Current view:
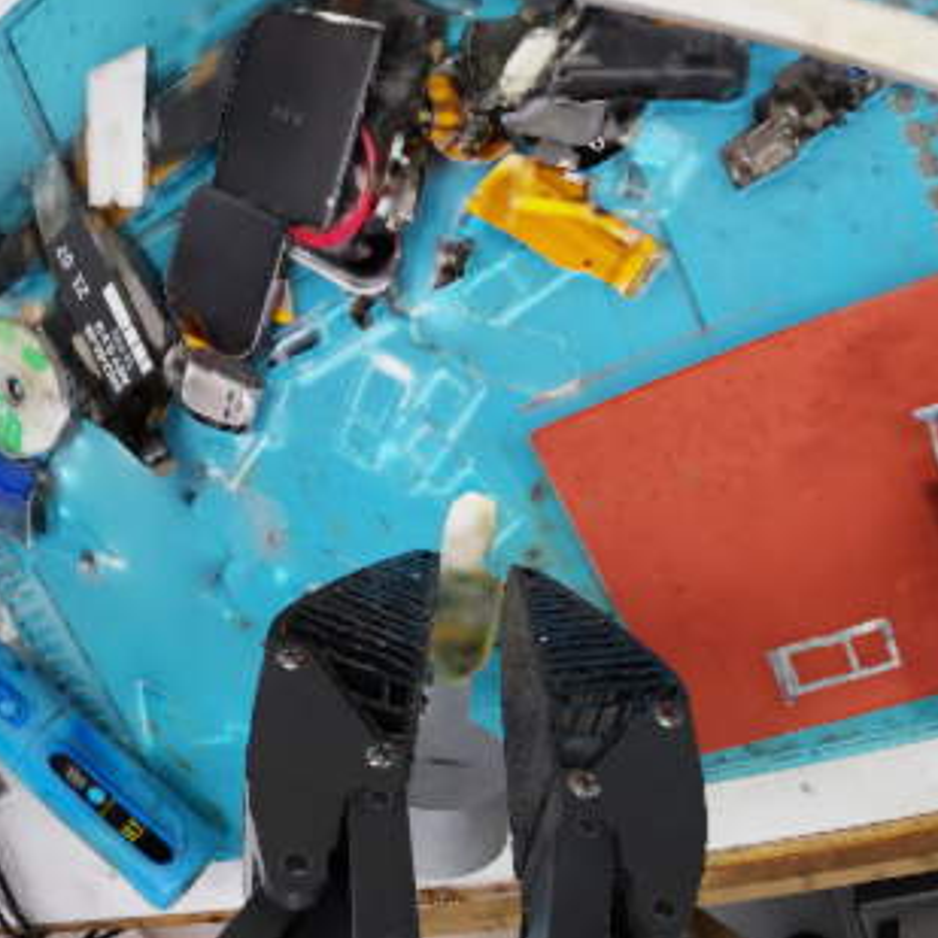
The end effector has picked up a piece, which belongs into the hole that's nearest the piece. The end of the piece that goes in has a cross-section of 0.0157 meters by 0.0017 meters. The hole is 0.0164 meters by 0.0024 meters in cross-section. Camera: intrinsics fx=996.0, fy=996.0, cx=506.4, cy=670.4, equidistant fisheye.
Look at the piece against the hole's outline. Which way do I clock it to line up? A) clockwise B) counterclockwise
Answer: A

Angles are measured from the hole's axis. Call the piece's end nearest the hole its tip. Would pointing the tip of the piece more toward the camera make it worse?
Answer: Yes

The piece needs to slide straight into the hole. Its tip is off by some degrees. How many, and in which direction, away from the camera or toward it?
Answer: 3 degrees, toward the camera.

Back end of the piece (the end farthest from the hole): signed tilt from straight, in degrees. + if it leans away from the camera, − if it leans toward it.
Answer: 3°

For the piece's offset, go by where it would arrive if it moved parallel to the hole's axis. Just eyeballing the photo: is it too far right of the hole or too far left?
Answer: It's too far right.

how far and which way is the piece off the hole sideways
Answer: 2.4 mm right

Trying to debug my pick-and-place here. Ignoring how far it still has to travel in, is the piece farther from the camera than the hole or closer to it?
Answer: Farther

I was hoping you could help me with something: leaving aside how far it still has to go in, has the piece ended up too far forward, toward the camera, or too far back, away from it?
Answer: back
